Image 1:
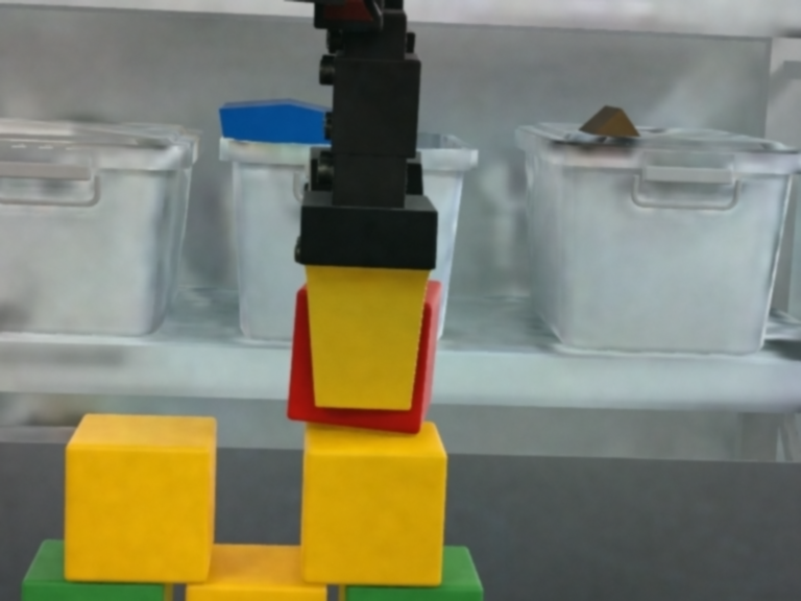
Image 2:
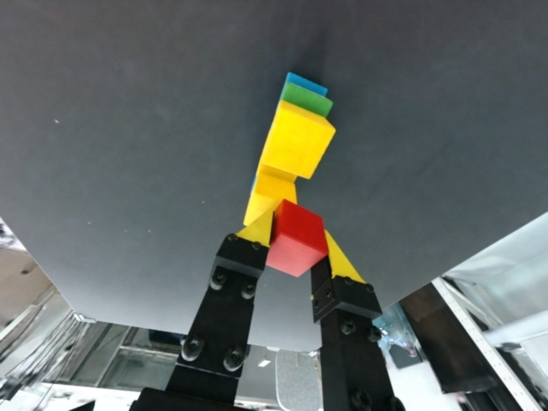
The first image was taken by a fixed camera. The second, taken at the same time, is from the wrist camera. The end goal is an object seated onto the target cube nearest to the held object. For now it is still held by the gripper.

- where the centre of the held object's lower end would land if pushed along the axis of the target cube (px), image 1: [360, 418]
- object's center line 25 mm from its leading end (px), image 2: [290, 250]
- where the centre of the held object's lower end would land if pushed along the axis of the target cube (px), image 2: [291, 219]
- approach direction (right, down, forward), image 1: [-0.04, 0.99, 0.15]
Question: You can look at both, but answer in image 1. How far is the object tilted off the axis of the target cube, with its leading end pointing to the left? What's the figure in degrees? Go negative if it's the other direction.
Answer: 3
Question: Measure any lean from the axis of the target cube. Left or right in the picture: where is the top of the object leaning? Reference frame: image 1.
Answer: Right
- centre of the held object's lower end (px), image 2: [291, 221]
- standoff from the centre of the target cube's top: 1.7 mm
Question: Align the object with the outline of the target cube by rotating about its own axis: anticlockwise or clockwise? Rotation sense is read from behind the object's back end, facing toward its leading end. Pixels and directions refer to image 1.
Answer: anticlockwise
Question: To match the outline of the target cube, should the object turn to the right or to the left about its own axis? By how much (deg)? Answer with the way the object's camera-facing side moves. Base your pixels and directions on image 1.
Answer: right, 10°
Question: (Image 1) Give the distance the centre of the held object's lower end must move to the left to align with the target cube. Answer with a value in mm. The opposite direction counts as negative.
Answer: -3.1
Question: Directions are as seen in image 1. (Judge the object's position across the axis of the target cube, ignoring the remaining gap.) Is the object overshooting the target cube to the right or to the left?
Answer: left
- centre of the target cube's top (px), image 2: [269, 216]
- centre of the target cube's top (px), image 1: [373, 434]
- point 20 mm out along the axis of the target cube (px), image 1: [377, 346]
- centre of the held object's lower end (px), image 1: [360, 411]
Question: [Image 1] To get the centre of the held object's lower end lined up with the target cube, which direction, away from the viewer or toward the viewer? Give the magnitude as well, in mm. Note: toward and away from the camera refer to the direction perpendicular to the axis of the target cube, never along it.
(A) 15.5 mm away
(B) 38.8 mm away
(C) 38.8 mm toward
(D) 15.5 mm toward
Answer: D
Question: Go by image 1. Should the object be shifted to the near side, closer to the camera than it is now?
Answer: Yes
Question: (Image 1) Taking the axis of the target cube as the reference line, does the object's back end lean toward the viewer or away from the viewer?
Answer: toward
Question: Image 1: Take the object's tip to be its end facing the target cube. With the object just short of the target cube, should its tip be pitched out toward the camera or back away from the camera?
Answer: Out toward the camera
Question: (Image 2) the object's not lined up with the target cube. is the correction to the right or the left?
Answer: to the left
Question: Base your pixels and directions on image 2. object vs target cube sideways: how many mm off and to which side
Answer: 15.5 mm, right
